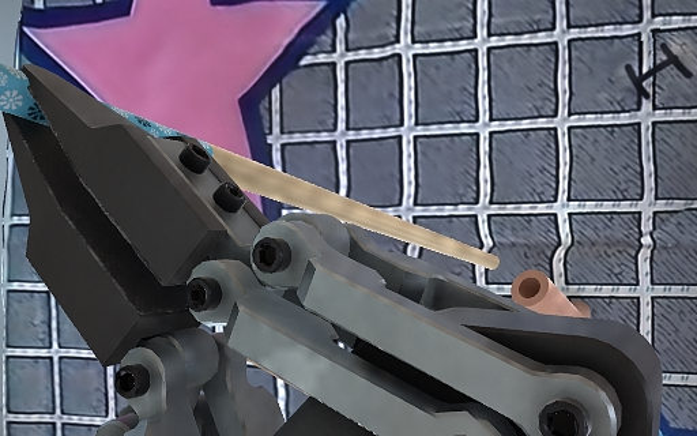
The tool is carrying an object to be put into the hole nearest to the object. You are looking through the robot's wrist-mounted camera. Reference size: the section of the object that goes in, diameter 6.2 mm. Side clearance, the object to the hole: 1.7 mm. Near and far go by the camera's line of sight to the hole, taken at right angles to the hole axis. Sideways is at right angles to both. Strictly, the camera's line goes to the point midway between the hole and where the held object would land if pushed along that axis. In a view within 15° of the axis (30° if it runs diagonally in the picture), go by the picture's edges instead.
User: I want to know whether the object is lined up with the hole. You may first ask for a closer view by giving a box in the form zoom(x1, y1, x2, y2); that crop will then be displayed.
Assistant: zoom(440, 200, 580, 340)
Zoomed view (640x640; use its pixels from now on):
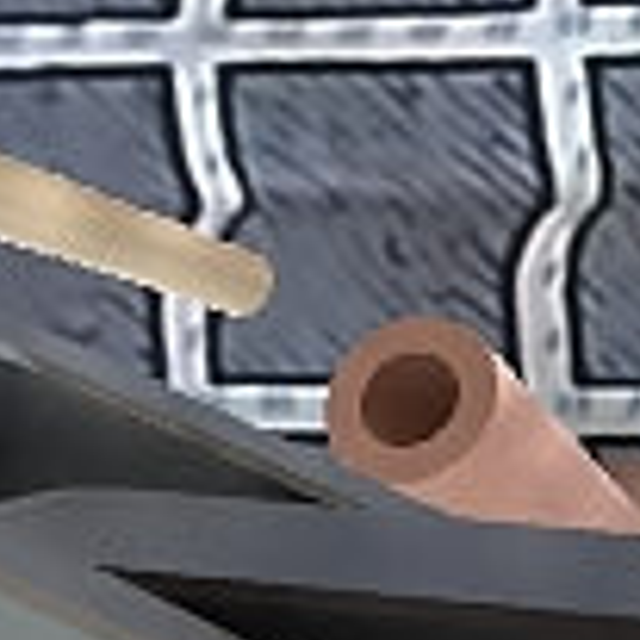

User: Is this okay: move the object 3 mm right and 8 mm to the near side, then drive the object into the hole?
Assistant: Not yet. Swing the object's rear end 11.6 degrees right and 12.1 degrees to the far side, pivoting on its leading end. Then make that move, and slide it straight in.
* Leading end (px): (248, 285)
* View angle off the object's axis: 27.9 degrees
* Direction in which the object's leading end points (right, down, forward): [0.60, 0.21, 0.77]
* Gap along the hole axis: 19 mm
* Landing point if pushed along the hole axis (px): (335, 371)
